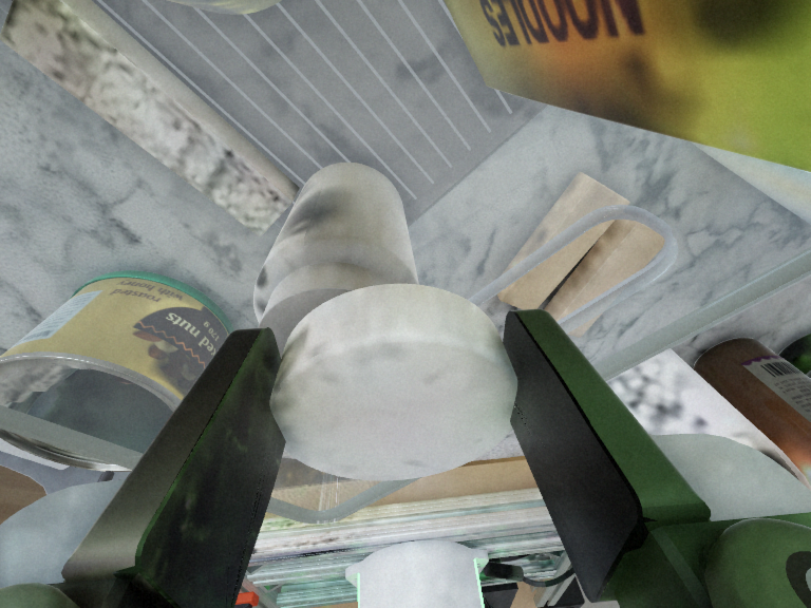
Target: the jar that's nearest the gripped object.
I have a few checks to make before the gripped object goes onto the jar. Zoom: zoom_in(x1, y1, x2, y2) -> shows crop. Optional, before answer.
zoom_in(190, 150, 610, 570)
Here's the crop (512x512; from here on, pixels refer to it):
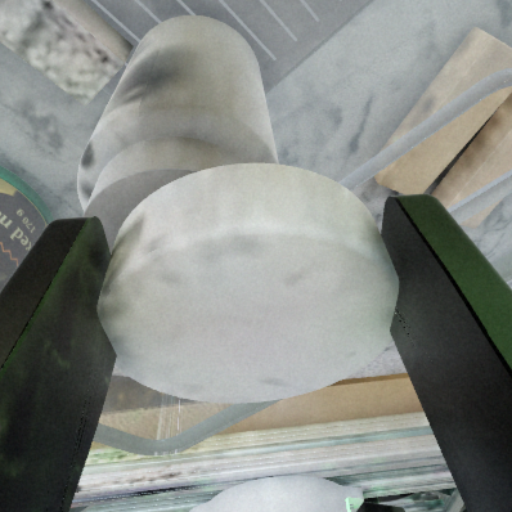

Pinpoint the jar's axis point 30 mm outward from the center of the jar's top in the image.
(161, 374)

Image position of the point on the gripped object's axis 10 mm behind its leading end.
(252, 316)

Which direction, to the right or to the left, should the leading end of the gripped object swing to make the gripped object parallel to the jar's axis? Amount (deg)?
0°

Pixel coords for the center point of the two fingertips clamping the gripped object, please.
(249, 248)

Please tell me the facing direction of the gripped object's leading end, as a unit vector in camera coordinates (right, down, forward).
[-0.07, -0.62, 0.78]

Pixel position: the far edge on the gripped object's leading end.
(240, 340)

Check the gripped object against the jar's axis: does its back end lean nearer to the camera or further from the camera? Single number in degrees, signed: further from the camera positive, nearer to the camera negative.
2

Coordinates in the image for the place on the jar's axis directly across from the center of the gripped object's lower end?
(169, 305)

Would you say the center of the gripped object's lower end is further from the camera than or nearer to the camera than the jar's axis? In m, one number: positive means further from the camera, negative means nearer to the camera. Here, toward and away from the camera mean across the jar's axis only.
-0.011

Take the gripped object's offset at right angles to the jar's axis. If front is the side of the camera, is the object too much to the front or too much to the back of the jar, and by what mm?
Too much to the front, 11 mm.

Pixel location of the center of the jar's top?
(176, 245)

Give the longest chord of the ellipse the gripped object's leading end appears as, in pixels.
267

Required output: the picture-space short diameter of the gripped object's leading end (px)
176

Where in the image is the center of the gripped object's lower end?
(249, 267)

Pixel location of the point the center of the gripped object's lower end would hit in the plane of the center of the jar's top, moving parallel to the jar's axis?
(245, 209)
